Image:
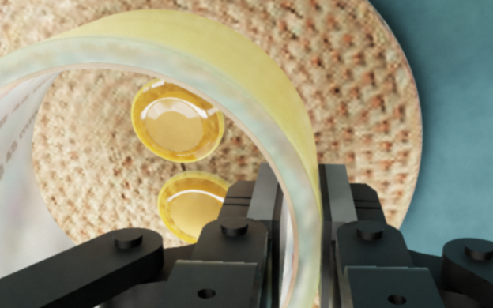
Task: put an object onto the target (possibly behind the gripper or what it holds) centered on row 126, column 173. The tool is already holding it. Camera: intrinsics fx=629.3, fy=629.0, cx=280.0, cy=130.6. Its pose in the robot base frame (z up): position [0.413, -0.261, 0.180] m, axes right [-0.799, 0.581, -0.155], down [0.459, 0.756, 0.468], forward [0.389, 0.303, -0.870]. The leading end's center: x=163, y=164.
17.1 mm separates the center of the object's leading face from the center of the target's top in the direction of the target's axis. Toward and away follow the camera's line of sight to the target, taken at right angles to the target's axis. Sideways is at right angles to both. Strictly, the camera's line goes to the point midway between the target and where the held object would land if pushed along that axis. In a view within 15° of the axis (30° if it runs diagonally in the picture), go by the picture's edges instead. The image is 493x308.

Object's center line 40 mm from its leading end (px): x=127, y=222
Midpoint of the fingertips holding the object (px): x=301, y=210
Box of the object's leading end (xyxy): [11, 10, 315, 298]
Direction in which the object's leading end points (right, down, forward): [0.03, -0.29, 0.96]
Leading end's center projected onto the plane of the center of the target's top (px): x=180, y=136
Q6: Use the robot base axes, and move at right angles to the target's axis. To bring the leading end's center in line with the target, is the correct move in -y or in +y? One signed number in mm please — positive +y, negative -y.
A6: -4.0
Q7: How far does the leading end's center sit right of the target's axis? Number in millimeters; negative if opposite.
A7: +3.5
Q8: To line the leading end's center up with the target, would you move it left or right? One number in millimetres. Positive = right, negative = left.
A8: -3.5
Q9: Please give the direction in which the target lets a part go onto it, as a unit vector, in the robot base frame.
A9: [0.00, 0.00, -1.00]
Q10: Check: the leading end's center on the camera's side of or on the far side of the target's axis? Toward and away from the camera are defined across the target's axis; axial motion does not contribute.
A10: Far side
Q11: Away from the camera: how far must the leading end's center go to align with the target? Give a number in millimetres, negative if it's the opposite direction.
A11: -1.9
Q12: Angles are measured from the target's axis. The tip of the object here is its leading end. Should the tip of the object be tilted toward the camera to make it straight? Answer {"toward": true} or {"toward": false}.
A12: {"toward": true}
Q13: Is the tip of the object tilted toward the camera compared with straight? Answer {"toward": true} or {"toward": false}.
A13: {"toward": false}
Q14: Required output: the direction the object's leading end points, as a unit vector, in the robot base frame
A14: [0.22, 0.09, -0.97]
